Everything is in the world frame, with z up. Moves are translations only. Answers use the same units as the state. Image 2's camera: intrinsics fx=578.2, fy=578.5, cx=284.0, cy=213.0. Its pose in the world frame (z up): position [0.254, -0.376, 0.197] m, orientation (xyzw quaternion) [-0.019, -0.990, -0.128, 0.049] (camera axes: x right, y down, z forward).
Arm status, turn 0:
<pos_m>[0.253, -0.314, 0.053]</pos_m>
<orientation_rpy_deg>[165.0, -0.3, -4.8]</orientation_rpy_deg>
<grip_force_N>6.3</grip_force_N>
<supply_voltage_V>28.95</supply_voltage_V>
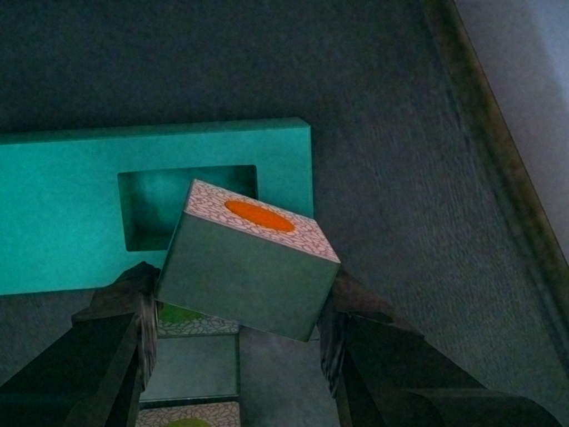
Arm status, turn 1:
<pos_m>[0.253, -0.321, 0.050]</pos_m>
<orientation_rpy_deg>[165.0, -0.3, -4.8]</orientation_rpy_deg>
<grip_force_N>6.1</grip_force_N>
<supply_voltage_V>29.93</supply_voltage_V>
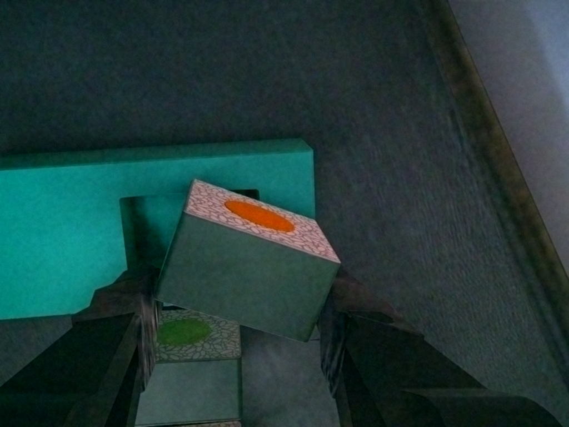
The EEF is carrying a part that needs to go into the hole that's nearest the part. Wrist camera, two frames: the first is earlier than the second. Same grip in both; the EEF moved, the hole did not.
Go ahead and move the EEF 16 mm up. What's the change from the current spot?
[0.000, 0.000, 0.016]
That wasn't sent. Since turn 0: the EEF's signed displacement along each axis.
[0.000, -0.007, -0.003]
